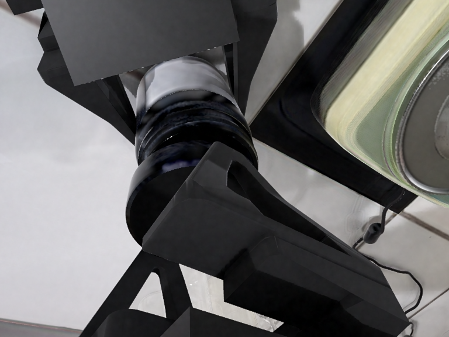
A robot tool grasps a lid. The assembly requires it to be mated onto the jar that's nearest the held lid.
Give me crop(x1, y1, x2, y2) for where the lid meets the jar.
crop(90, 60, 340, 310)
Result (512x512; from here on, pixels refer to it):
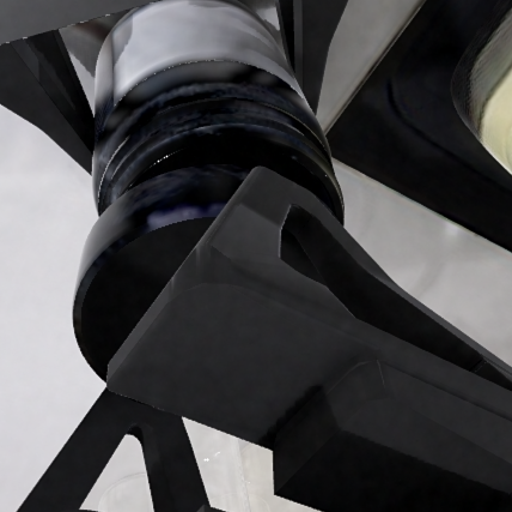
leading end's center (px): [217, 277]
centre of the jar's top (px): [229, 242]
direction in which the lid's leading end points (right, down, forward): [-0.09, -0.58, 0.81]
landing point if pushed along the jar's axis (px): [216, 268]
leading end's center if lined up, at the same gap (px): [231, 250]

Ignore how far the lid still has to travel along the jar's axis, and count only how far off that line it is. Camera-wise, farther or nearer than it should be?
Farther

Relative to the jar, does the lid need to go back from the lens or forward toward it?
Forward toward the lens, 7.2 mm.

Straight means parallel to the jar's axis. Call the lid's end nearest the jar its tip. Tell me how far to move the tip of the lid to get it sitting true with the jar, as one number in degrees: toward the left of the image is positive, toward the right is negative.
6°

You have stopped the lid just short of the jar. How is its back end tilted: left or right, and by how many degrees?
Left, 6°

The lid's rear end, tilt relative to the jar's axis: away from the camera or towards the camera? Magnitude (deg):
towards, 1°

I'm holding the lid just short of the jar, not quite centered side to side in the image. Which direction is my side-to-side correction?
Rightward.

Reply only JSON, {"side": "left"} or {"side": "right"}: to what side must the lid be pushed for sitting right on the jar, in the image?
{"side": "right"}
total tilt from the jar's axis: 6°
